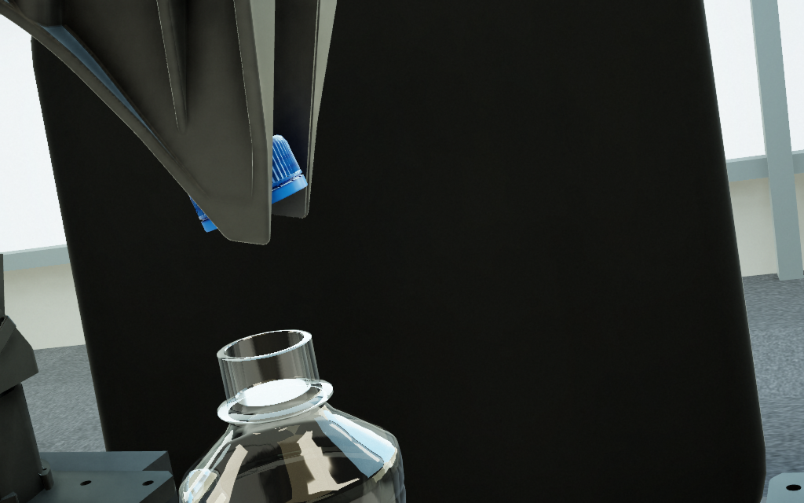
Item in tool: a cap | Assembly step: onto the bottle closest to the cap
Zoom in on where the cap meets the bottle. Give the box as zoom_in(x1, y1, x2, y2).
zoom_in(120, 150, 360, 390)
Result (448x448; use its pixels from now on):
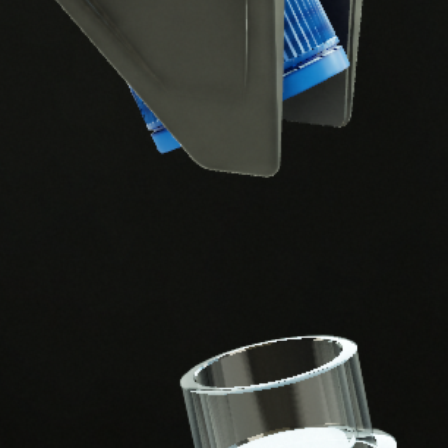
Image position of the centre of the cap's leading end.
(255, 108)
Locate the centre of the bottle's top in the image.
(268, 361)
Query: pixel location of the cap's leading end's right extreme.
(350, 64)
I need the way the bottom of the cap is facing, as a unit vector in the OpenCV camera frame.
[0.41, 0.90, 0.13]
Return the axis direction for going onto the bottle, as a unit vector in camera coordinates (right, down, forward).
[0.16, 0.96, 0.21]
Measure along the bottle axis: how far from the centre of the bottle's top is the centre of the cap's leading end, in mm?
35.2 mm
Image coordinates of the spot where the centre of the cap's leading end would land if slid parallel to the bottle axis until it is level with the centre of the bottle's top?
(298, 327)
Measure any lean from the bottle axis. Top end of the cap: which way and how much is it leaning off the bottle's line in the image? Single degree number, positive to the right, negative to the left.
-14°
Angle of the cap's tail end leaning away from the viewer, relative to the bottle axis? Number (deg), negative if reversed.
+6
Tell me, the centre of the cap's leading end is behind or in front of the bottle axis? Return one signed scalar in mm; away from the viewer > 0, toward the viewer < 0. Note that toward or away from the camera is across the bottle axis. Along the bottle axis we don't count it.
+16.2
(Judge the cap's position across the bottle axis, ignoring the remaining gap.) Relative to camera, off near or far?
Far
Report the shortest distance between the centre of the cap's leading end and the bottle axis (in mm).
17.1 mm
